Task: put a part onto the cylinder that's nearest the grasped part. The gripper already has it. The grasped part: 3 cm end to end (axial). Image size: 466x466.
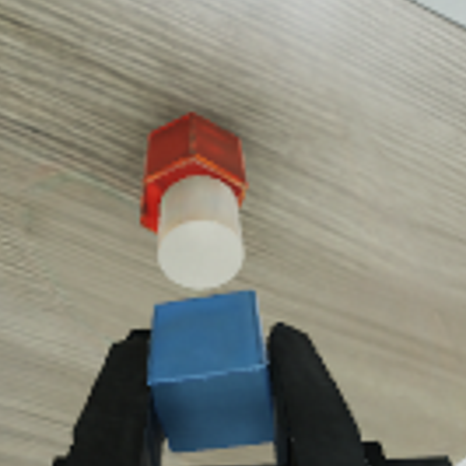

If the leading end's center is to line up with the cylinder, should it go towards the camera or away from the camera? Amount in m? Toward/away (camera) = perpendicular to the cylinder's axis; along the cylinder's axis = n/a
0.0042 m towards
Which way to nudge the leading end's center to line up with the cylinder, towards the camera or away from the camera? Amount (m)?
0.0042 m towards
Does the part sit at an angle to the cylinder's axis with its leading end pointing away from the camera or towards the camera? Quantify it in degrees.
1 degree away
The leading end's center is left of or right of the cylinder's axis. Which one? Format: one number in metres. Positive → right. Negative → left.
+0.0024
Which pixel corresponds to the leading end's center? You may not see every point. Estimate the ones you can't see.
[212, 331]
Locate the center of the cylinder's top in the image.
[200, 256]
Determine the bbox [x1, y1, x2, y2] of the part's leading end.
[152, 286, 268, 371]
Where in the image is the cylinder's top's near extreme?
[198, 220]
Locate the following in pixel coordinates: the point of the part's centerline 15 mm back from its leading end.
[213, 370]
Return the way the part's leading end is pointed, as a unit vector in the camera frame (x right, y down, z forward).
[0.02, -0.54, 0.84]
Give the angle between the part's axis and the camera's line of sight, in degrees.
44
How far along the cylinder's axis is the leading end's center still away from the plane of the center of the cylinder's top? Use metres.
0.0305 m
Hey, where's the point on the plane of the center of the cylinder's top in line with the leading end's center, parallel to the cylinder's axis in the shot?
[208, 266]
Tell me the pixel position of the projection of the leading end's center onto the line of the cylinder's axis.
[203, 321]
